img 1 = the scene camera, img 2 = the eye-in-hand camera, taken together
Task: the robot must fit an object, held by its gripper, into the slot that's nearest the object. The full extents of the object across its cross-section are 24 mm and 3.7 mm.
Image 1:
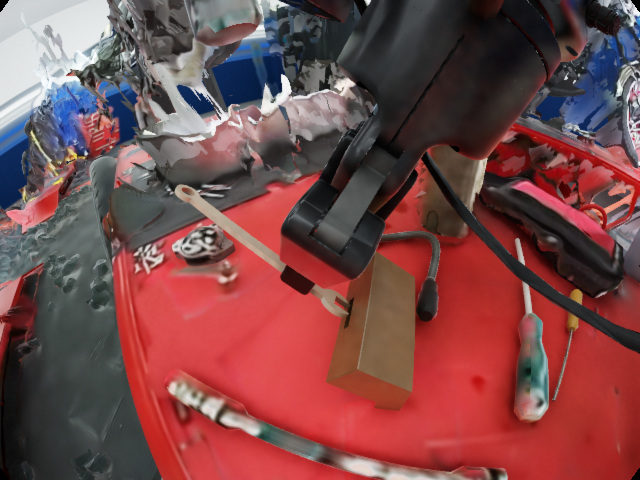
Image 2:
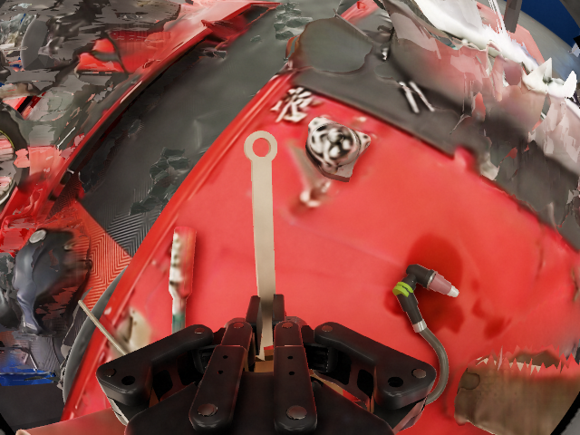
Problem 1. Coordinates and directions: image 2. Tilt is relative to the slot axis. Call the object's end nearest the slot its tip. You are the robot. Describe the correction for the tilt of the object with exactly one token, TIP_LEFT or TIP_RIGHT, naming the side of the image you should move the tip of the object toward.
TIP_RIGHT
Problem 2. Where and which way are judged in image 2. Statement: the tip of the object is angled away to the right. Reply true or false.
false
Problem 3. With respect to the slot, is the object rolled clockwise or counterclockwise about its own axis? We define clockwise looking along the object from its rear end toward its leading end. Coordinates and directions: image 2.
Counterclockwise
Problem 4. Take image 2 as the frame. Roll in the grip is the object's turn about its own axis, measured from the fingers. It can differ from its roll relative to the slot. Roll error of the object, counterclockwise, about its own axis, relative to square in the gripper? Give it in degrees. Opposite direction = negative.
21.5
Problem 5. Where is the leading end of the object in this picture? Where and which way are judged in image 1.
(348, 311)
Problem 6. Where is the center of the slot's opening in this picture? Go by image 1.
(349, 312)
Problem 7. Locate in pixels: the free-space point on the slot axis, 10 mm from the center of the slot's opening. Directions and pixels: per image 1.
(337, 306)
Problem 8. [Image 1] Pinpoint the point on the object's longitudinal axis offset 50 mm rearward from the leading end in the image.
(288, 270)
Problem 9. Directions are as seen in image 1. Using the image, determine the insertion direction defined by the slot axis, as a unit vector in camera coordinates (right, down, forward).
[0.83, 0.53, 0.16]
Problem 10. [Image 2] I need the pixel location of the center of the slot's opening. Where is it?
(270, 357)
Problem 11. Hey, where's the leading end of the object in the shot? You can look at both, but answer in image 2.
(271, 357)
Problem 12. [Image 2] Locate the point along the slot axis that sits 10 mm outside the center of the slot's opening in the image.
(268, 348)
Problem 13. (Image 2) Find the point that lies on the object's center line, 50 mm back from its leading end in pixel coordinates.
(267, 298)
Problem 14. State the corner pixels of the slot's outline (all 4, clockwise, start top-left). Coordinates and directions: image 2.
(253, 357), (288, 353), (288, 358), (253, 362)
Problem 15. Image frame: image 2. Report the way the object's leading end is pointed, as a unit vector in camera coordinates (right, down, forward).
[0.02, 0.98, 0.18]
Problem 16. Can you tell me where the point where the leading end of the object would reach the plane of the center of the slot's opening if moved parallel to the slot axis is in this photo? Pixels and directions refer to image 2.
(271, 358)
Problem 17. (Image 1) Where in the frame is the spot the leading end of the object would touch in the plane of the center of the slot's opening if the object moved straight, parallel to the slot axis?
(349, 312)
